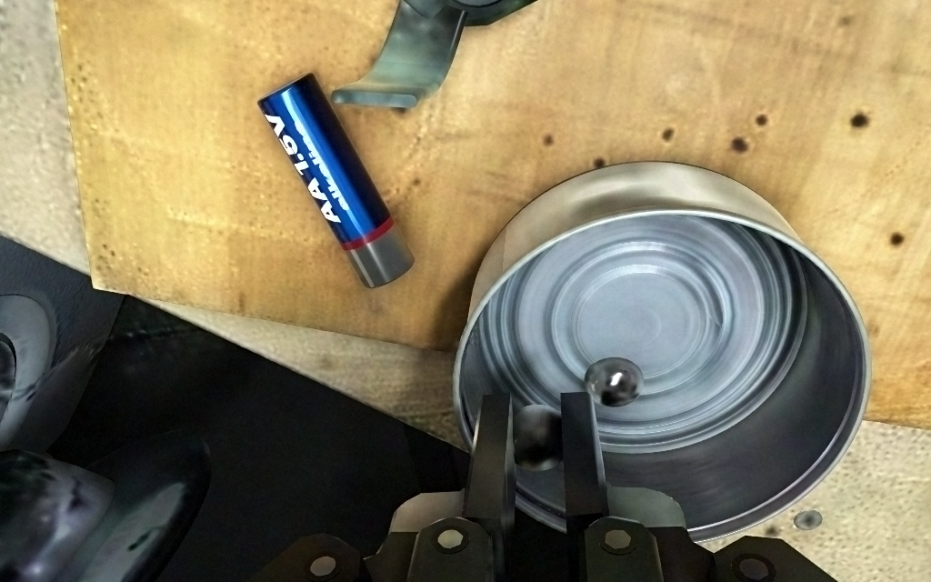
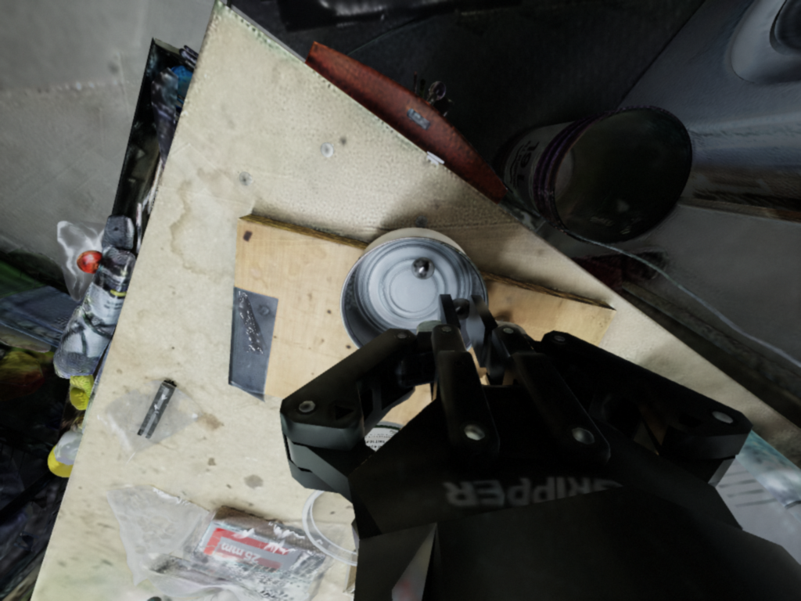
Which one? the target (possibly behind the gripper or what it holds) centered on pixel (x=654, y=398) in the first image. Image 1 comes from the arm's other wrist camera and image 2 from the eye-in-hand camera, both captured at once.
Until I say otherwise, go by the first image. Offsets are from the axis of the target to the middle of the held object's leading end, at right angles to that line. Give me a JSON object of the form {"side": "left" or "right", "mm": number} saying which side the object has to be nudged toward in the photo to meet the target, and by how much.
{"side": "right", "mm": 25}
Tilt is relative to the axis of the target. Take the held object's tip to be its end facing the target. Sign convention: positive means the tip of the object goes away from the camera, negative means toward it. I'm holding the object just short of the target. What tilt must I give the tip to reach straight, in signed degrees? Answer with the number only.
-11.2
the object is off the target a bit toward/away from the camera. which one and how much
away, 3 mm
